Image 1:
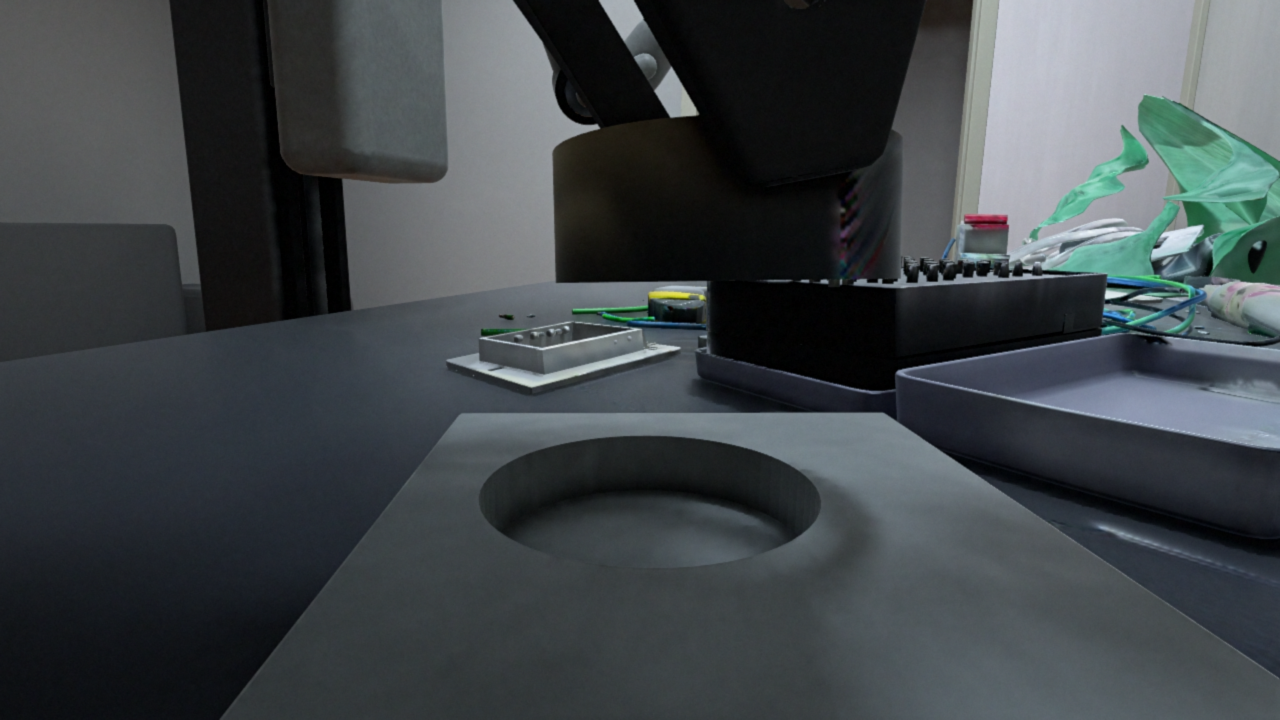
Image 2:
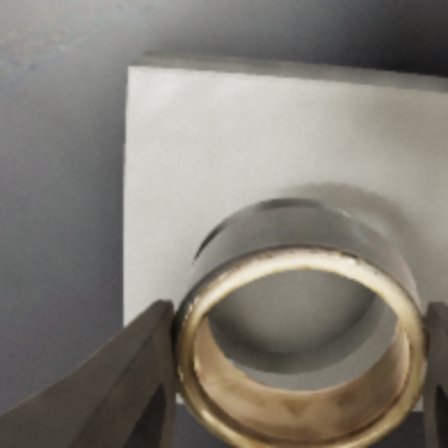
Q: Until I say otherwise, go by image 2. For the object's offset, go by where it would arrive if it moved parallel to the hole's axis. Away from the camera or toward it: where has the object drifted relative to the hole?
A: Toward it
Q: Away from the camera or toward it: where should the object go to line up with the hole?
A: Away from it
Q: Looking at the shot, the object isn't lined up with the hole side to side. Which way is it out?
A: Right
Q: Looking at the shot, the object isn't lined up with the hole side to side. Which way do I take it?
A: Left
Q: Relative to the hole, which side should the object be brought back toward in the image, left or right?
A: Left
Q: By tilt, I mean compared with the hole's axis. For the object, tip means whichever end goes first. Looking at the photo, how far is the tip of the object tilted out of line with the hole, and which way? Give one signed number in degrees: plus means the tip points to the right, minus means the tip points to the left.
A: 5°
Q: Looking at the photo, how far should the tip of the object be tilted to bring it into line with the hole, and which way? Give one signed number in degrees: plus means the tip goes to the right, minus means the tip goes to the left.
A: -5°
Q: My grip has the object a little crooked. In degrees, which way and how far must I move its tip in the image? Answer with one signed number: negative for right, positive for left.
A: 5°
